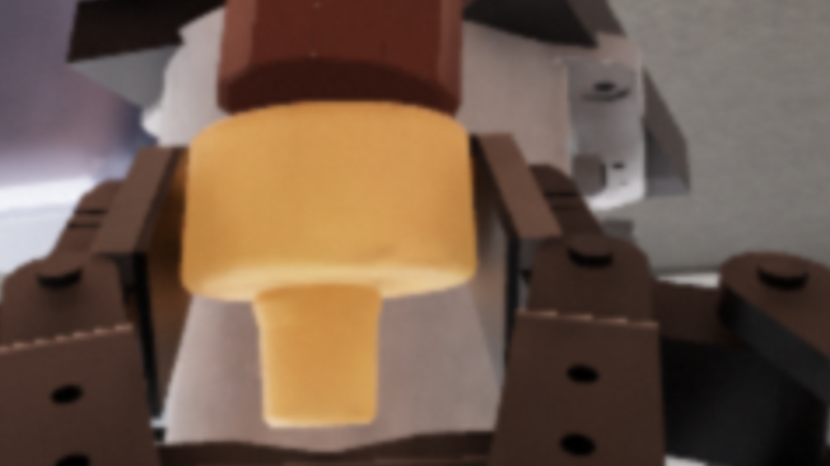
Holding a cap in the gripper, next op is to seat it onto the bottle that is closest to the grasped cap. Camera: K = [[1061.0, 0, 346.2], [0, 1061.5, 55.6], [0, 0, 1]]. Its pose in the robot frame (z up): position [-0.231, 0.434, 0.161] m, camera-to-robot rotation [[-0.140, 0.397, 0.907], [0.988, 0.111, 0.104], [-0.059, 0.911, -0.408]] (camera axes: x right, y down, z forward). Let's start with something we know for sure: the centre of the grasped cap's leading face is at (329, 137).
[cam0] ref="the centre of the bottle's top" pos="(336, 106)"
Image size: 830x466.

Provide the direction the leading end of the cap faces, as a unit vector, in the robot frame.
[-0.08, -0.11, -0.99]
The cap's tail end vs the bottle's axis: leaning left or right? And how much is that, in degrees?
Right, 6°
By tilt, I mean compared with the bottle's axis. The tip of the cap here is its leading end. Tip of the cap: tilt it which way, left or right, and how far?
6° to the right
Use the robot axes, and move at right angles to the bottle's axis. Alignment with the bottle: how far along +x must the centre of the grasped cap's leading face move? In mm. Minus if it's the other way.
-3.5
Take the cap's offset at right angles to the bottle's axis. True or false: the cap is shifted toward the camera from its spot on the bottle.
False
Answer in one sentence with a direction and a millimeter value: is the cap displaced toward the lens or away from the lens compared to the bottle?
It is displaced 3.5 mm away from the lens.
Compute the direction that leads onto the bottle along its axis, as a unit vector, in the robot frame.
[0.00, 0.00, -1.00]
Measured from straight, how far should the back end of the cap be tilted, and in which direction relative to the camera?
5°, toward the camera
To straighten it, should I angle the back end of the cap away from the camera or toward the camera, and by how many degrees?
Toward the camera, 5 degrees
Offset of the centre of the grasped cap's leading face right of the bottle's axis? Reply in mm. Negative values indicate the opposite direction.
-0.7
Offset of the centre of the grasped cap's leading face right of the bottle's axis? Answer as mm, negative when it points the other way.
-0.7
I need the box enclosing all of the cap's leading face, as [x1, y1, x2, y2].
[190, 97, 466, 168]
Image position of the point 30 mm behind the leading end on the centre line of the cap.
(337, 352)
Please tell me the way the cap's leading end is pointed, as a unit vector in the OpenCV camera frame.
[-0.04, -0.95, 0.32]
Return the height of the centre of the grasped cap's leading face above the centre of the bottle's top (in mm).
3.5 mm
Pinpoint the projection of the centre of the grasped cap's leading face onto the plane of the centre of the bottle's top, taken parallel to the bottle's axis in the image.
(330, 114)
